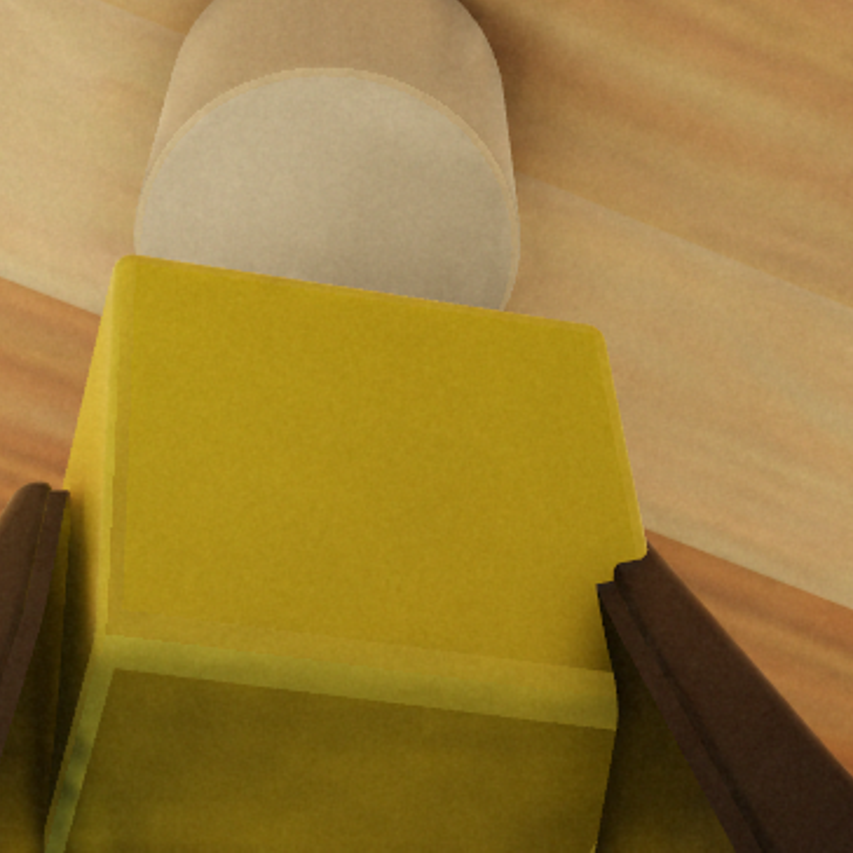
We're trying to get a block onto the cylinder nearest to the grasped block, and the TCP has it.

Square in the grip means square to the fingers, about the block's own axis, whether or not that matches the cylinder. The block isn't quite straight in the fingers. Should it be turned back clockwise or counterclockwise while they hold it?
It should be turned back counterclockwise, 11 degrees.
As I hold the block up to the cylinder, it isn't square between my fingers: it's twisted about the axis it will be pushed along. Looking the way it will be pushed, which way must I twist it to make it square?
Counterclockwise
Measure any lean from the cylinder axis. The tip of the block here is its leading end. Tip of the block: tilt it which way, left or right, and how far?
5° to the right
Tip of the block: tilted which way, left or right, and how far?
5° to the left
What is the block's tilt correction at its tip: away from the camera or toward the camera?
The tip needs 15° away from the camera.
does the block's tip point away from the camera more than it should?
no
